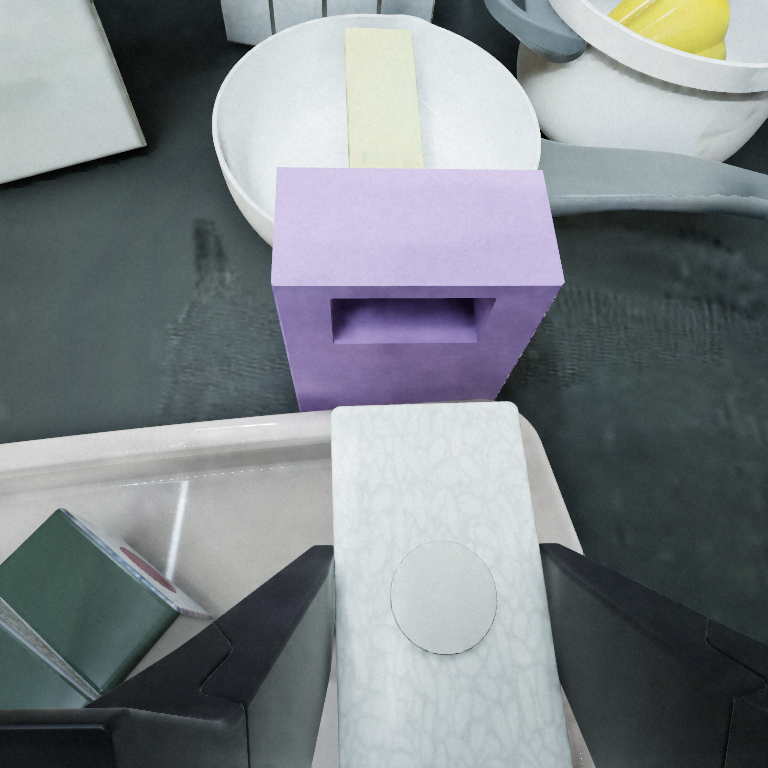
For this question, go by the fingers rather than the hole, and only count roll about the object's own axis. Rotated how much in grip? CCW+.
-4°
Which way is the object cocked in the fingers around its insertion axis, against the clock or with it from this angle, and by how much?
With the clock, 4°
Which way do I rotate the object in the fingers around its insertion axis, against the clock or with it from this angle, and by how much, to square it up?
Against the clock, 4°
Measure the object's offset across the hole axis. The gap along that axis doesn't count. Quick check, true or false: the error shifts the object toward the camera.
True
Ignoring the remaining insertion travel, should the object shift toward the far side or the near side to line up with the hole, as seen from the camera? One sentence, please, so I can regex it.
It should shift toward the far side.
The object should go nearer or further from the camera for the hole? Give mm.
Further, 6.4 mm.
